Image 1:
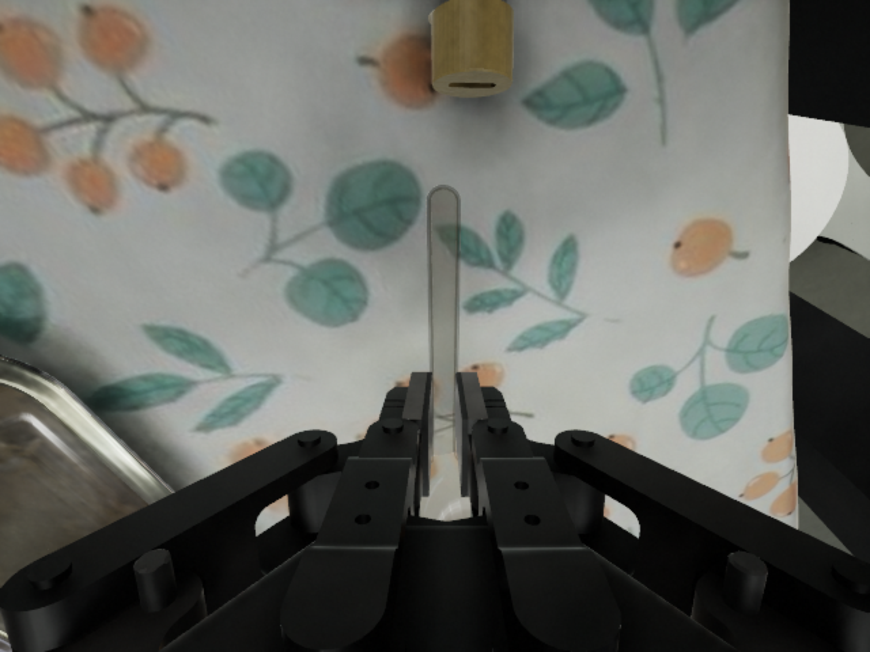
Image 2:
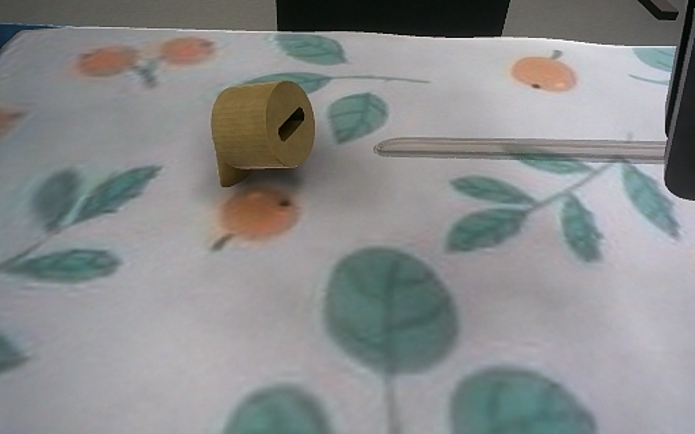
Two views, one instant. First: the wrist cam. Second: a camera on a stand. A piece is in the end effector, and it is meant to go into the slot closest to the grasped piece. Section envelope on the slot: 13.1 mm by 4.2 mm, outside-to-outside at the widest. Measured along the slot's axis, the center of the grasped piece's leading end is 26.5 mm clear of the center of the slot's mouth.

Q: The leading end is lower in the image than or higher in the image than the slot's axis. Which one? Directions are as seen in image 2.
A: Lower
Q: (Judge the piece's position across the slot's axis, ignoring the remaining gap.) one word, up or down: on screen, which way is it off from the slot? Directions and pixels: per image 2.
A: down
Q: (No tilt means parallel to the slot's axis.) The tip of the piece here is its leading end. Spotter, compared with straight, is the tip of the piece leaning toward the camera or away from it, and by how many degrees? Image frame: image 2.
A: Toward the camera, 2.4°
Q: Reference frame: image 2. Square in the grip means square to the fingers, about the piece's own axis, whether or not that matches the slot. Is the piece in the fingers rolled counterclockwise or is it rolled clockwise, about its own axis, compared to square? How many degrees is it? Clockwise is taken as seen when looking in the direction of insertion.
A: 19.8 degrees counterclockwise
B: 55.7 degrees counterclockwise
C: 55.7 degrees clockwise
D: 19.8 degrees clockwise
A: D
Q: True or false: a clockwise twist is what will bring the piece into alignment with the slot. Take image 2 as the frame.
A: False
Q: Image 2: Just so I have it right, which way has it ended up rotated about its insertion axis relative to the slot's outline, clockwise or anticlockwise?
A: Clockwise
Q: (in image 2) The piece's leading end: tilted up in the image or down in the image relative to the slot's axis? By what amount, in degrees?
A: 4.2 degrees up
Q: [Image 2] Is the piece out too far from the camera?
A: No
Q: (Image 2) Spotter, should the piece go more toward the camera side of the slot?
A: No
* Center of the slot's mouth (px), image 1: x=472, y=85
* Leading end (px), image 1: x=443, y=184
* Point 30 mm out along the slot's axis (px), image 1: x=471, y=196
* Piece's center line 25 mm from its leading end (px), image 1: x=443, y=269
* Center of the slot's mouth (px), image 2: x=292, y=124
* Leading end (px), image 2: x=375, y=146
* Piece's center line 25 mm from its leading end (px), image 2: x=486, y=150
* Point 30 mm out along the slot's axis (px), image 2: x=398, y=116
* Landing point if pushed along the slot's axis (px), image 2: x=281, y=150
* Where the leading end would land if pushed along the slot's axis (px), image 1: x=443, y=88
